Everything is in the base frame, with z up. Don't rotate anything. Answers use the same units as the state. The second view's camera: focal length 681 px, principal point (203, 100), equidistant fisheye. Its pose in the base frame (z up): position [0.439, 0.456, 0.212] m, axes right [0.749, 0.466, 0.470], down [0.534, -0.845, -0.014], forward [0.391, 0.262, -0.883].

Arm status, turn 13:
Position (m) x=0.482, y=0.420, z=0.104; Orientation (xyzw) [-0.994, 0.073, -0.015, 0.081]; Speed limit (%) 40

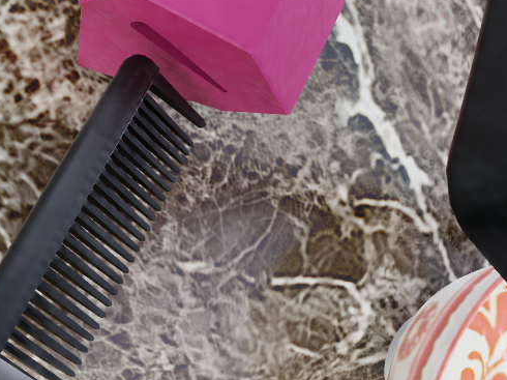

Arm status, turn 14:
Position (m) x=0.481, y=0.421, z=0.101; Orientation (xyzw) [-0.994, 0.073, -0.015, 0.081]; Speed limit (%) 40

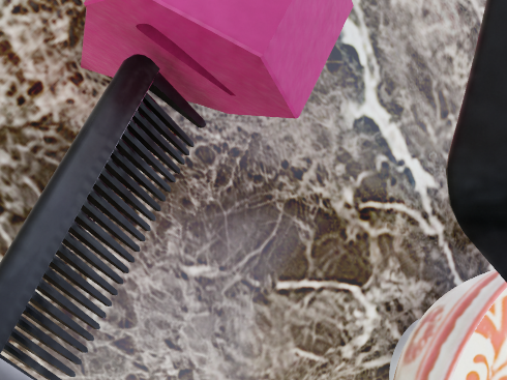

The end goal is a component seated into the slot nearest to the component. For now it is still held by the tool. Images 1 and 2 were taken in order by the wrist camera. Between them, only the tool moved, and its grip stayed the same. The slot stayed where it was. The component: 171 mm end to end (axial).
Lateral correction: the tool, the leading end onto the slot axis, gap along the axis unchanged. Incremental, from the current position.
x=-0.001, y=0.000, z=0.004
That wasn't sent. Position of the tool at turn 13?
x=0.482, y=0.420, z=0.104
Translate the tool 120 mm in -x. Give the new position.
x=0.361, y=0.421, z=0.101
